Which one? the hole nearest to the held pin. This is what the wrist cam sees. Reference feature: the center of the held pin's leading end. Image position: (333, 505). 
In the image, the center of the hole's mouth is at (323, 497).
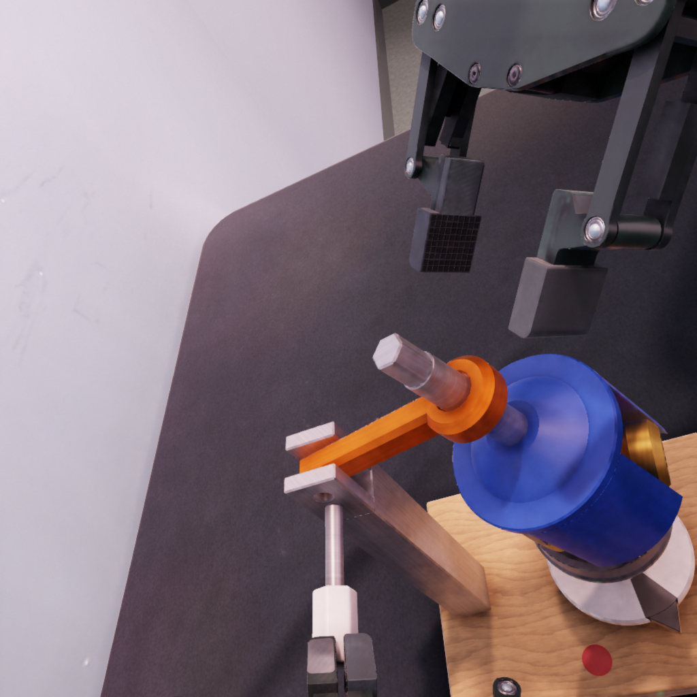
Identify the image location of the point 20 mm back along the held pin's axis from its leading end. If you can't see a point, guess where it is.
(334, 564)
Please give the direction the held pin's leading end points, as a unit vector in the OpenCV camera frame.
[-0.03, -0.82, 0.58]
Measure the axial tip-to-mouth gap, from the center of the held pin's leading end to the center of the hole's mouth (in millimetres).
1.1 mm
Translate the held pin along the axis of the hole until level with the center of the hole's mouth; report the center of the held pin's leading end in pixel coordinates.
(333, 502)
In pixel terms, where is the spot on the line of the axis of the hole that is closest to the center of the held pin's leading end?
(323, 500)
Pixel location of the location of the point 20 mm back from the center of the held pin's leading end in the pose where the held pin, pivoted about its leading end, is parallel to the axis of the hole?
(334, 562)
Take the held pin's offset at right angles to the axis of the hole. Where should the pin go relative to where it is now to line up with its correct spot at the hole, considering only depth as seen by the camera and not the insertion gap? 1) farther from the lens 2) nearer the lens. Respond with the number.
2
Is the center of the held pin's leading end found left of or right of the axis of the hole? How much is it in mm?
Right, 3.5 mm
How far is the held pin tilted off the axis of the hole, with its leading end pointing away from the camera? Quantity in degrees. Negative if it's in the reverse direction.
-4
